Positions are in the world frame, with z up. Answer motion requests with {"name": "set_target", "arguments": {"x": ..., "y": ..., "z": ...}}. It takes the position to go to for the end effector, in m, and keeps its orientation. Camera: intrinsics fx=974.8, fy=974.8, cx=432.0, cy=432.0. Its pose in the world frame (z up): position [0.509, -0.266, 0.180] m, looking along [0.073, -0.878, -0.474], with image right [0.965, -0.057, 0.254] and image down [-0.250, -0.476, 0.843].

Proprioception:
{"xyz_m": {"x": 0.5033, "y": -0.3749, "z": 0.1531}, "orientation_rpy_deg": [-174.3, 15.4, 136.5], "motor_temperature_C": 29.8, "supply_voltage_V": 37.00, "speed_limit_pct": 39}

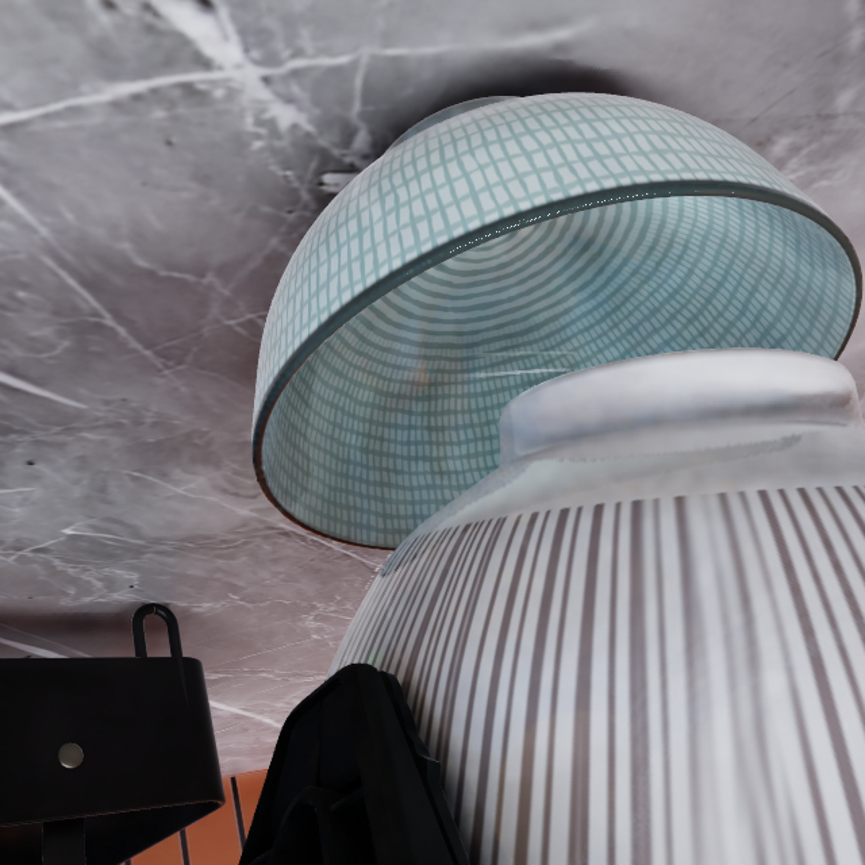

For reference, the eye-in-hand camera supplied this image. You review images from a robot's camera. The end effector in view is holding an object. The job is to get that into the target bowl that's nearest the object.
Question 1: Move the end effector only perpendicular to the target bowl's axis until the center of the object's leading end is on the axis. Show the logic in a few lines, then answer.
Now at {"x": 0.5033, "y": -0.3749, "z": 0.1531}
Move by {"x": -0.0088, "y": -0.0322, "z": 0.0000}
x: 0.5033 - 0.0088 = 0.4945
y: -0.3749 - 0.0322 = -0.4071
z: 0.1531 + 0.0000 = 0.1531
Final answer: {"name": "set_target", "arguments": {"x": 0.4945, "y": -0.4071, "z": 0.1531}}
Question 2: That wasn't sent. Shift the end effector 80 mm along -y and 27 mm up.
{"name": "set_target", "arguments": {"x": 0.5033, "y": -0.4549, "z": 0.1801}}
